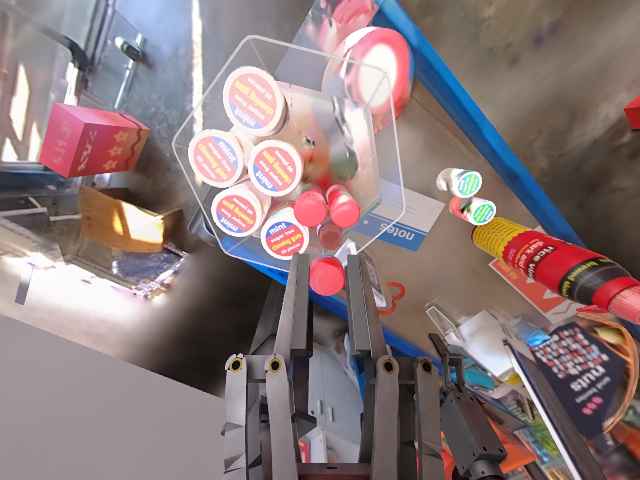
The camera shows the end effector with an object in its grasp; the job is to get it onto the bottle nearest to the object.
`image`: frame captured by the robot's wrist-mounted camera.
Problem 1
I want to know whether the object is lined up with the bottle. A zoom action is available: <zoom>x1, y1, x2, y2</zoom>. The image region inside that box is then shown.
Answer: <zoom>280, 200, 380, 300</zoom>
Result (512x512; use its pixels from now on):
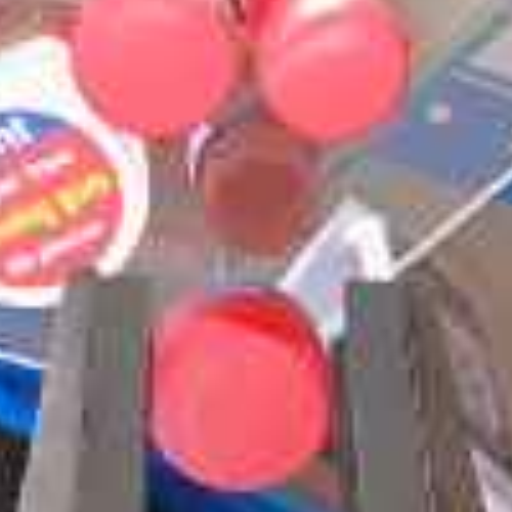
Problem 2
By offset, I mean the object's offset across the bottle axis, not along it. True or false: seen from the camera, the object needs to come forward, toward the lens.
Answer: True
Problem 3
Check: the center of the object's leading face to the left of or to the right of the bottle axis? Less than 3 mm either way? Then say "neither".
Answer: Left
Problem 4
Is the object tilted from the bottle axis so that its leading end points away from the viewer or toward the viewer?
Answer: Away
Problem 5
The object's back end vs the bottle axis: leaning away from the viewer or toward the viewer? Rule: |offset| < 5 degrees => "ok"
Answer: Toward
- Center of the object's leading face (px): (236, 360)
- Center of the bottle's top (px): (262, 206)
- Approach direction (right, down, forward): [-0.03, -0.41, 0.91]
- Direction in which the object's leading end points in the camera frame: [-0.01, -0.24, 0.97]
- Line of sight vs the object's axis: 22.5 degrees
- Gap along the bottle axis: 41 mm
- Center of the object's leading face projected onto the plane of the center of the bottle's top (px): (225, 248)
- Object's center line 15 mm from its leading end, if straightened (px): (242, 414)
